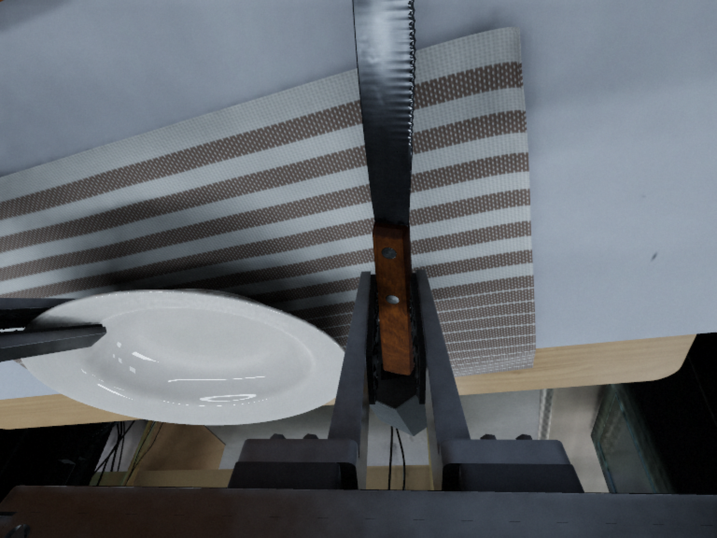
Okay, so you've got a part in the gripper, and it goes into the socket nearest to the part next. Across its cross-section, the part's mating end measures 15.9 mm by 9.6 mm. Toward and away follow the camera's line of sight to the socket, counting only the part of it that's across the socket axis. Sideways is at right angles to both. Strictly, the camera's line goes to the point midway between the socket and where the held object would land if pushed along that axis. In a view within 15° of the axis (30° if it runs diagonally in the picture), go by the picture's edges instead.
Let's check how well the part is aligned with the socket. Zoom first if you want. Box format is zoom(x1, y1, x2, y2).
zoom(320, 310, 450, 440)
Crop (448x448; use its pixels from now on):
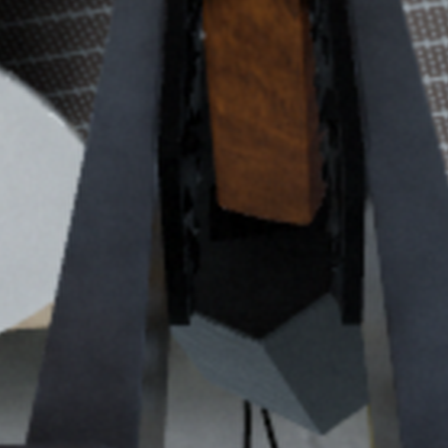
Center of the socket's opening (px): [259, 205]
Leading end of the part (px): [274, 195]
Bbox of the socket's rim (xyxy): [208, 170, 310, 241]
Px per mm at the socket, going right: 6.3
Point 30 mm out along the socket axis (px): [196, 98]
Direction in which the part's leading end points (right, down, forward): [0.10, 0.70, 0.71]
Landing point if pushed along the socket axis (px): [283, 212]
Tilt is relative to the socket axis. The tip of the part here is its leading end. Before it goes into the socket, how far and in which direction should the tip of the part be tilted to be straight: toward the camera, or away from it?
7° toward the camera
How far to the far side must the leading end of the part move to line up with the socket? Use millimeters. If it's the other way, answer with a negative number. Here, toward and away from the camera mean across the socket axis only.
3.4
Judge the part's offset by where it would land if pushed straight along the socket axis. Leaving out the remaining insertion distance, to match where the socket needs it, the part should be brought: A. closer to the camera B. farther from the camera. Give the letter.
B
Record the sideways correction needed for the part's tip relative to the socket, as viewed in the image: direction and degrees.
Right, 14°
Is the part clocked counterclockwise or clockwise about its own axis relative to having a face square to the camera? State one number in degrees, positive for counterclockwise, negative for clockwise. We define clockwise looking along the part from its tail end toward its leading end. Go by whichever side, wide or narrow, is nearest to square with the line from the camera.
-14
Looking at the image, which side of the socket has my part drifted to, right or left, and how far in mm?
Right, 2.8 mm
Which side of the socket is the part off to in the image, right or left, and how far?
Right, 2.8 mm
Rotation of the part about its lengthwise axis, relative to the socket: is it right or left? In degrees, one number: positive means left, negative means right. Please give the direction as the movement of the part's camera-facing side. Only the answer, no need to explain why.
12
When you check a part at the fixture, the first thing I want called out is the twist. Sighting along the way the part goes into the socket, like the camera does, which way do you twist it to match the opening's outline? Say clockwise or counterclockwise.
counterclockwise
